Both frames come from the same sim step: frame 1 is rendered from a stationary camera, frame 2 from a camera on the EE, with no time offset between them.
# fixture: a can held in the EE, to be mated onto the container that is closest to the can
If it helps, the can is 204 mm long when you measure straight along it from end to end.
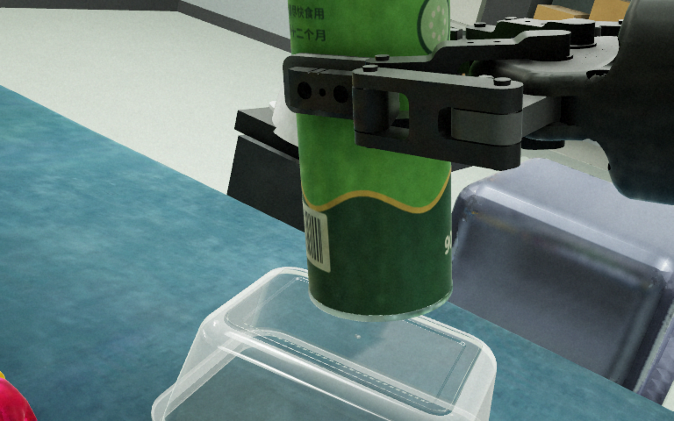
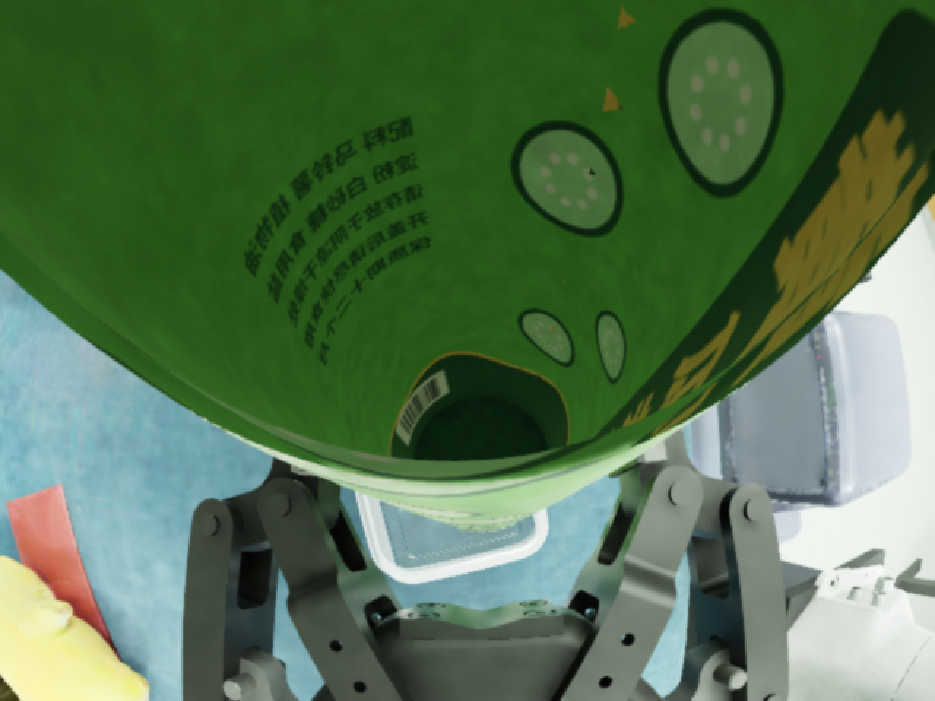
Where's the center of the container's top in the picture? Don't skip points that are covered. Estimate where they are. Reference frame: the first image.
x=357, y=332
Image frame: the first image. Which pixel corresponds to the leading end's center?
x=380, y=288
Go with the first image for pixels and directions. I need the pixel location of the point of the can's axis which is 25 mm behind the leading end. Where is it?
x=378, y=237
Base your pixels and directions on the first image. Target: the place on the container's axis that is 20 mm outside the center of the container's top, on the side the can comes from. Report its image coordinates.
x=368, y=293
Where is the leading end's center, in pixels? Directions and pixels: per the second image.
x=481, y=462
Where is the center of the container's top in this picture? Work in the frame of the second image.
x=446, y=465
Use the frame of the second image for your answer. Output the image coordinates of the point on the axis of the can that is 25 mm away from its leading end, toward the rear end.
x=481, y=452
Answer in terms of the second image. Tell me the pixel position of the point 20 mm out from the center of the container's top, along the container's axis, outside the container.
x=448, y=468
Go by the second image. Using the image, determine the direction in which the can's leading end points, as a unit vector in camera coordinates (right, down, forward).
[0.05, 0.44, 0.90]
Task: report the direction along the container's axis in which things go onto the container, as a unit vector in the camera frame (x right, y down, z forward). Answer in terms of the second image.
[-0.11, 0.20, 0.97]
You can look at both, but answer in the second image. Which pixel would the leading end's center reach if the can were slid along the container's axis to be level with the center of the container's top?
x=477, y=460
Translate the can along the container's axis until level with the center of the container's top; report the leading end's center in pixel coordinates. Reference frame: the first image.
x=371, y=320
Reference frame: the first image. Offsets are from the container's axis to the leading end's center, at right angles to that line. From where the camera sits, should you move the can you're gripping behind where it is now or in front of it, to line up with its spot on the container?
In front
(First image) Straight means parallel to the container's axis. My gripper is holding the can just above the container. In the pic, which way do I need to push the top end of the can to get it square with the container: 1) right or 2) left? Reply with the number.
1
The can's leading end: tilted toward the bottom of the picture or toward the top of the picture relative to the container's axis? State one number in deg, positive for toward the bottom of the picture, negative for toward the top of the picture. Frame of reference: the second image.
14
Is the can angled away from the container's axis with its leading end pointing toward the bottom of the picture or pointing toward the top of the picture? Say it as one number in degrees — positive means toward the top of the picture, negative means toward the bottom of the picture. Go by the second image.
-14
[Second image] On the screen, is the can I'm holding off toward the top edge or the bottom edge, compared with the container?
top
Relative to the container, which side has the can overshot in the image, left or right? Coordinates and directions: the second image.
Right
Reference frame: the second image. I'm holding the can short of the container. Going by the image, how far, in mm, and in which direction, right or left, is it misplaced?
16 mm, right
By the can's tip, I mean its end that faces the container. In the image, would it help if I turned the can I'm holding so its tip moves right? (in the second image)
No
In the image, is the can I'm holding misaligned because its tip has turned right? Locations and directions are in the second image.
Yes
